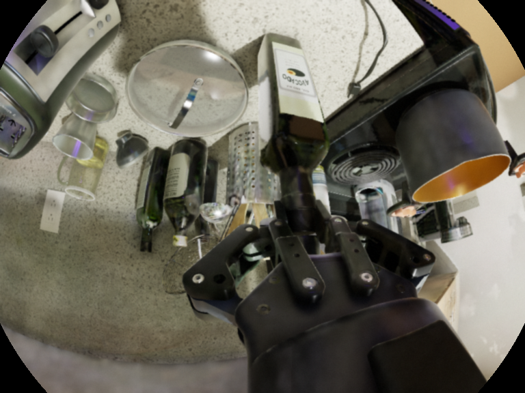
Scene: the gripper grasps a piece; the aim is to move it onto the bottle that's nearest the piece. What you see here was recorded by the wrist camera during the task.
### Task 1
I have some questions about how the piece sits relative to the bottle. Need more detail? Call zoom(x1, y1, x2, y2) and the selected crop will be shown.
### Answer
zoom(240, 180, 340, 280)
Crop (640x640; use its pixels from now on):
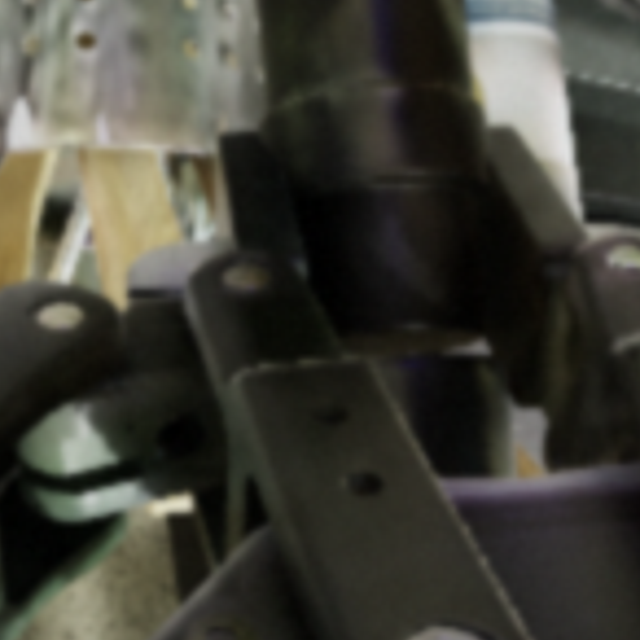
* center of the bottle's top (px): (387, 346)
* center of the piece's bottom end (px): (387, 370)
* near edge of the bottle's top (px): (386, 330)
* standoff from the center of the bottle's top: 3.3 mm
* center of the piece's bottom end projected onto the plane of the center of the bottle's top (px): (386, 344)
